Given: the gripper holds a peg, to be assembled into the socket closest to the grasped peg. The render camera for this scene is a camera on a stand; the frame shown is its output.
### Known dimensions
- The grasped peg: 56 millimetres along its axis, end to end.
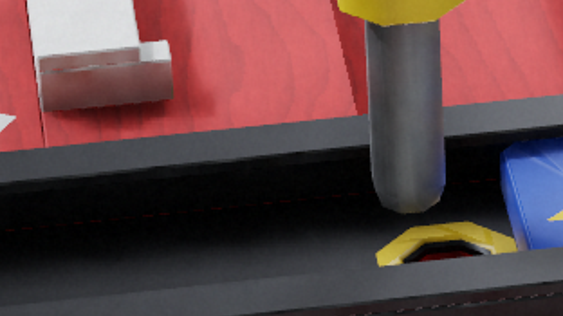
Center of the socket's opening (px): (449, 262)
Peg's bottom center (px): (409, 199)
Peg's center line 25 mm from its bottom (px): (402, 28)
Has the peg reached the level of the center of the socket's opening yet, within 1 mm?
No
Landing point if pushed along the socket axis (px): (412, 263)
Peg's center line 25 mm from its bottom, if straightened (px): (401, 30)
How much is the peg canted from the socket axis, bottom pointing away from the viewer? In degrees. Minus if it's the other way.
-1
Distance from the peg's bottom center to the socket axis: 4.7 mm
